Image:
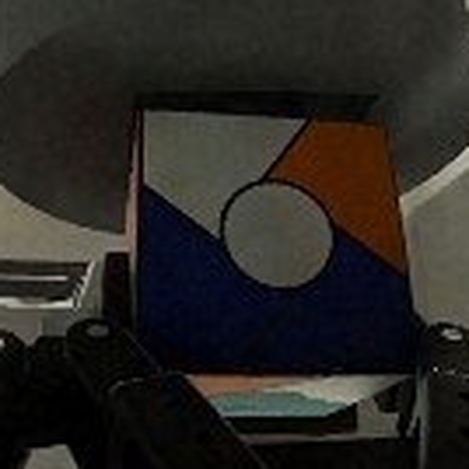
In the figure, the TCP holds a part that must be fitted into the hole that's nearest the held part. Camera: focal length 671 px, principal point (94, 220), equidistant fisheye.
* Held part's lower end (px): (243, 175)
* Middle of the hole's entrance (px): (240, 152)
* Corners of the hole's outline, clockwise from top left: (132, 92), (380, 93), (315, 195), (127, 199)
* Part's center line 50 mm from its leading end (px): (251, 369)
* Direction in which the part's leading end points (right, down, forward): [0.04, -0.91, 0.41]
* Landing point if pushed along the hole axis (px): (239, 146)
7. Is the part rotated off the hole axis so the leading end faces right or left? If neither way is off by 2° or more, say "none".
Right
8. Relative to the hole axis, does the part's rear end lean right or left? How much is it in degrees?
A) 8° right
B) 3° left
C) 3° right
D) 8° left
B
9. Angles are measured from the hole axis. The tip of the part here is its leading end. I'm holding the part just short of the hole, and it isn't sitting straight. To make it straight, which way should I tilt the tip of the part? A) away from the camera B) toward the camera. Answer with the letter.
B
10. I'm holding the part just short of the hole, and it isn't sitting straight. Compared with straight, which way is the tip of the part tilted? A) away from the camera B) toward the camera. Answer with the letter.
A
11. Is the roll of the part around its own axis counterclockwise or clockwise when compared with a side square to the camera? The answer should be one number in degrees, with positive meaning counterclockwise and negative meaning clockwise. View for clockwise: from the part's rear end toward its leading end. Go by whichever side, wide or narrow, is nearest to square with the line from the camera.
-13
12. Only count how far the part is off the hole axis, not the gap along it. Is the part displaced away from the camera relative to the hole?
No
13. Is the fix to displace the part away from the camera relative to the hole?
Yes
